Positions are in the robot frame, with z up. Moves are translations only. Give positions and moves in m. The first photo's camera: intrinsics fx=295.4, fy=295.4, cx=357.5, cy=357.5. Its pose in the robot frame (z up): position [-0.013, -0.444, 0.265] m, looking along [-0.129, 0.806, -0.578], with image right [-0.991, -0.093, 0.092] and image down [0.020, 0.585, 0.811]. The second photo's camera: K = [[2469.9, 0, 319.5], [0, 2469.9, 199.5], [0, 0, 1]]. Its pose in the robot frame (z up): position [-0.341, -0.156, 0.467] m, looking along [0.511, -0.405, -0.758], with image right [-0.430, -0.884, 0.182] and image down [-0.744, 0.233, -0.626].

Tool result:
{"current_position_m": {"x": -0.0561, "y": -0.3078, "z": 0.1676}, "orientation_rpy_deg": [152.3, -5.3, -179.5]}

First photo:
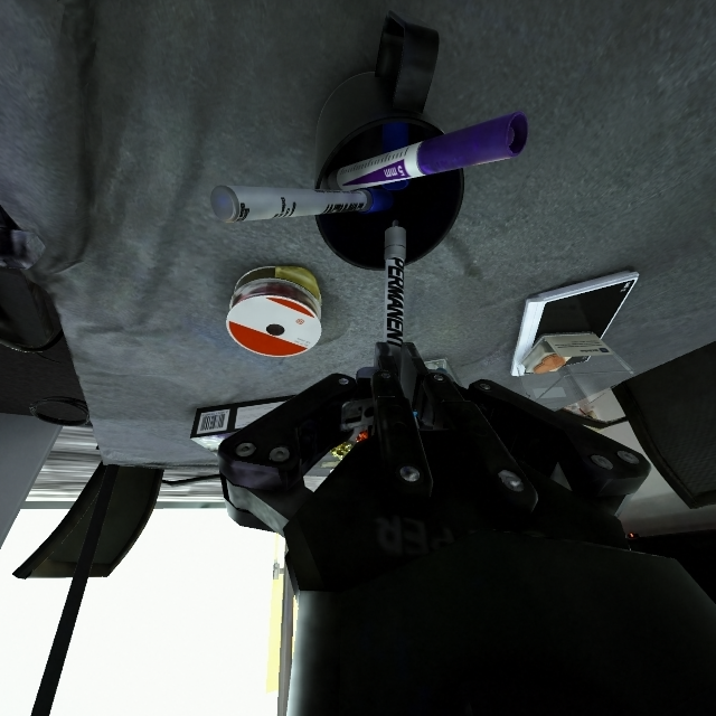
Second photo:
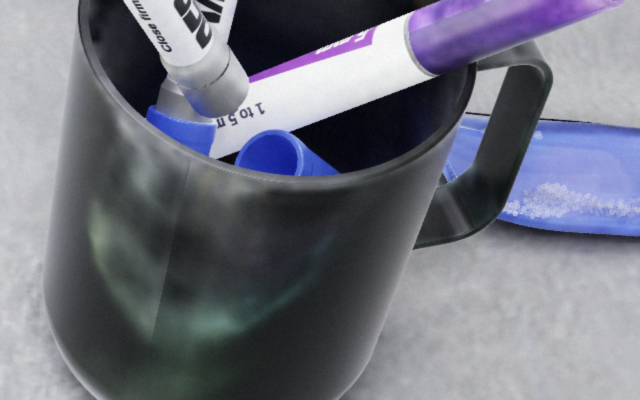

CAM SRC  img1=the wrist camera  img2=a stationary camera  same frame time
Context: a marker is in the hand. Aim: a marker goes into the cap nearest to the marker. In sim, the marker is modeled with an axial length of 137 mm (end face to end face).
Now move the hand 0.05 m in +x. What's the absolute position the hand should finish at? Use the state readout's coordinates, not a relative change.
{"x": -0.0061, "y": -0.3078, "z": 0.1676}
